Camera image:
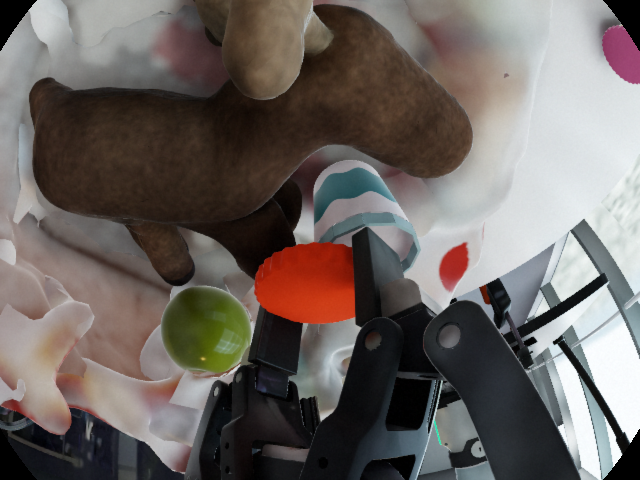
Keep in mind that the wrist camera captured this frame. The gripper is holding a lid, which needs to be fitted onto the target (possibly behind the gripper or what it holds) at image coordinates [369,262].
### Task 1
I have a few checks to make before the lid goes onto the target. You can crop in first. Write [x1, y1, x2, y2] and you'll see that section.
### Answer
[120, 90, 490, 460]
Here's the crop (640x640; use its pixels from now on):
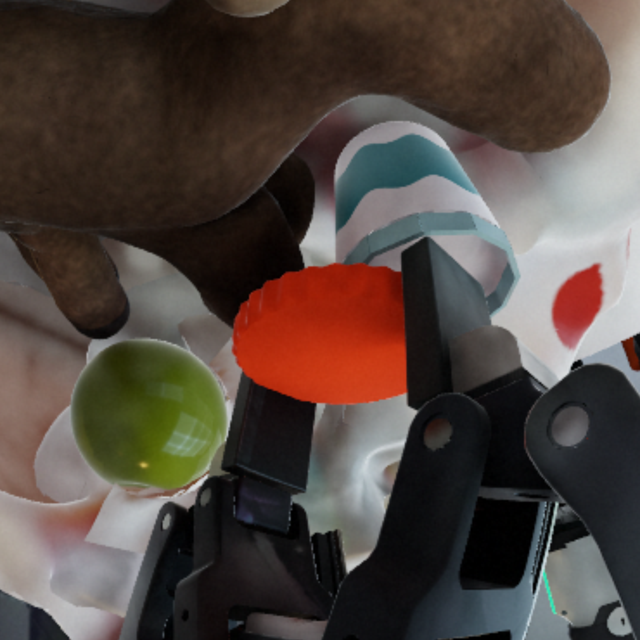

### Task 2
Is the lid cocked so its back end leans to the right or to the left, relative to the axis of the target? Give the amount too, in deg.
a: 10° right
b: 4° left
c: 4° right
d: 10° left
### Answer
b

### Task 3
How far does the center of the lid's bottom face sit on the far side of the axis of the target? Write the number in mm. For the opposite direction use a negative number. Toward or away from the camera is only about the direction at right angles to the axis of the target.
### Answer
1.0

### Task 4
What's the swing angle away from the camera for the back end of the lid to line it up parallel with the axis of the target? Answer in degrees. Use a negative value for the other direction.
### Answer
0
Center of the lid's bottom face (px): (344, 333)
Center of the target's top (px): (431, 298)
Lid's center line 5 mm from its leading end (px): (344, 351)
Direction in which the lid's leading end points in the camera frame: [-0.03, -0.74, 0.67]
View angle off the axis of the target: 54°
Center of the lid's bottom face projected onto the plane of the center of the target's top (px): (342, 318)
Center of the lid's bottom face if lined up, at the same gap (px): (435, 312)
